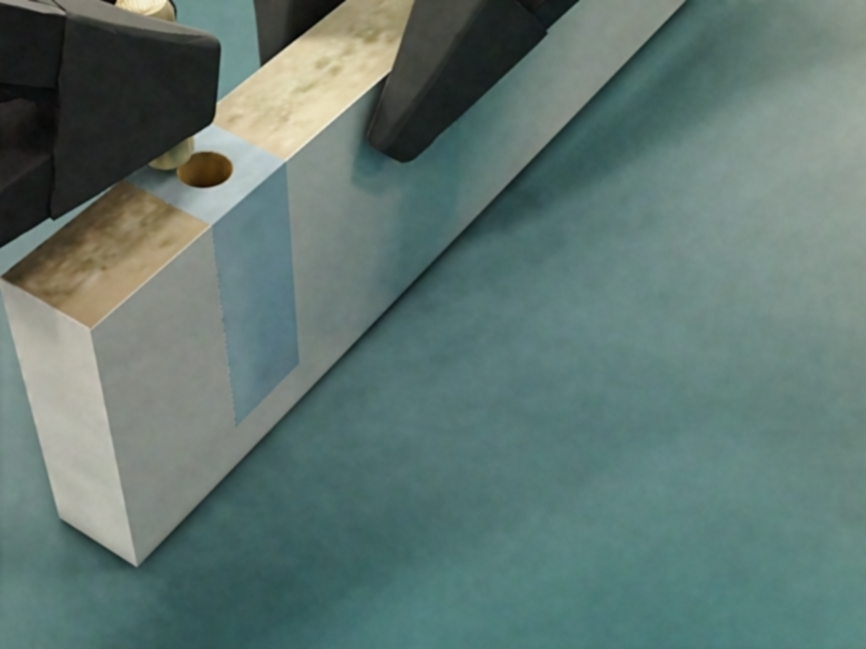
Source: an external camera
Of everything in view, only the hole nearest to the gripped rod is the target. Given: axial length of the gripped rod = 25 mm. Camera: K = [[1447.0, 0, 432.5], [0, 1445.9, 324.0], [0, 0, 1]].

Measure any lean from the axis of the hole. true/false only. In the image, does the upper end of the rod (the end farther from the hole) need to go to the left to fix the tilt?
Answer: false
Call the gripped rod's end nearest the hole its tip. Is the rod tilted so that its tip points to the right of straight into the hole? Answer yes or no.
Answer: yes
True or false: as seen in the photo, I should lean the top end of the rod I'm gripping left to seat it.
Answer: False
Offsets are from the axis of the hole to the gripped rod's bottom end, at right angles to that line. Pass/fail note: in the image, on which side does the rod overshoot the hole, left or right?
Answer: Left
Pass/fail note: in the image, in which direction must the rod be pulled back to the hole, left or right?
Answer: Right
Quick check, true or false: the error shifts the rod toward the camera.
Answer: False
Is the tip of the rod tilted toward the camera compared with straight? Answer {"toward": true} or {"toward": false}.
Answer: {"toward": true}
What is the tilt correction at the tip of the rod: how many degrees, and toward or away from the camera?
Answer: 3° away from the camera
